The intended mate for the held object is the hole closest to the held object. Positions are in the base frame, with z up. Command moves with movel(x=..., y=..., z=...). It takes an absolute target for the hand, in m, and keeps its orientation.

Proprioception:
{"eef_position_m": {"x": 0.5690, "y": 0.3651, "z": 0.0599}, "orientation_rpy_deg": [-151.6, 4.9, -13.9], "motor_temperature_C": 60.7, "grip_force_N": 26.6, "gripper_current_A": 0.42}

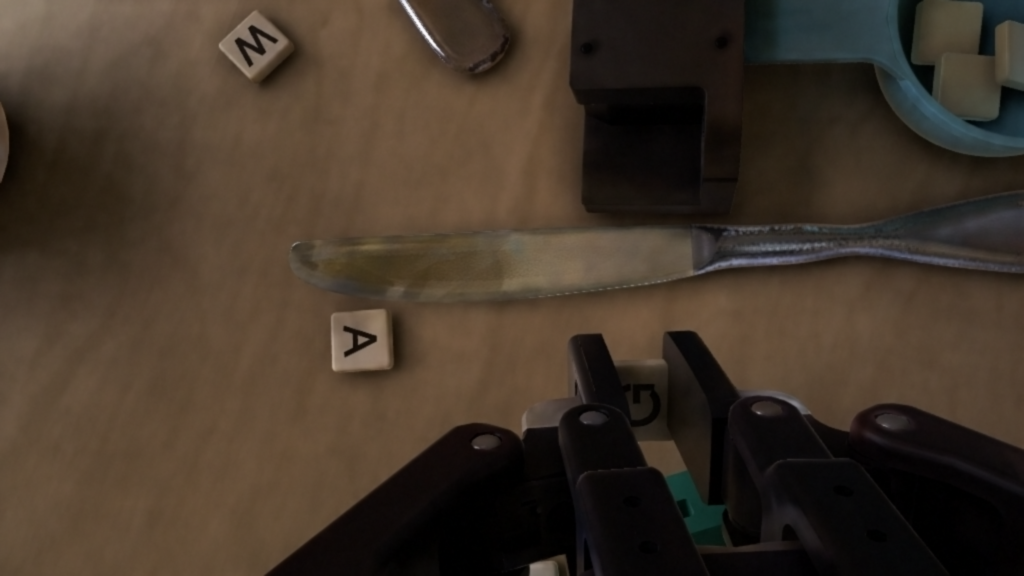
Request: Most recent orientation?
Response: [-151.6, 4.9, -13.9]
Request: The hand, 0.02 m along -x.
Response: movel(x=0.5490, y=0.3651, z=0.0599)
